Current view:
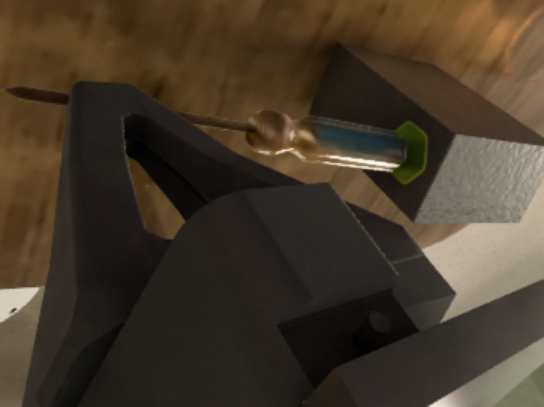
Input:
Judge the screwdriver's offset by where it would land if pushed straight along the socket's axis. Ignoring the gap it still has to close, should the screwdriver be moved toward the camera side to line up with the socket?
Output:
Yes
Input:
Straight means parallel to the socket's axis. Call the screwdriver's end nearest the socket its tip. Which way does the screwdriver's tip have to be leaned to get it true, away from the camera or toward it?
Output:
Toward
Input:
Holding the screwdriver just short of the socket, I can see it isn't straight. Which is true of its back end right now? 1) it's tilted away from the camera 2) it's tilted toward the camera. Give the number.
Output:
2
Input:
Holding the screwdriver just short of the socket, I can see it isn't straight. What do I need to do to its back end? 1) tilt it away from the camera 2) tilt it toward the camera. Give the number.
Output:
1
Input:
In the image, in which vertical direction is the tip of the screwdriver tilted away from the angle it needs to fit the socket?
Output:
Down
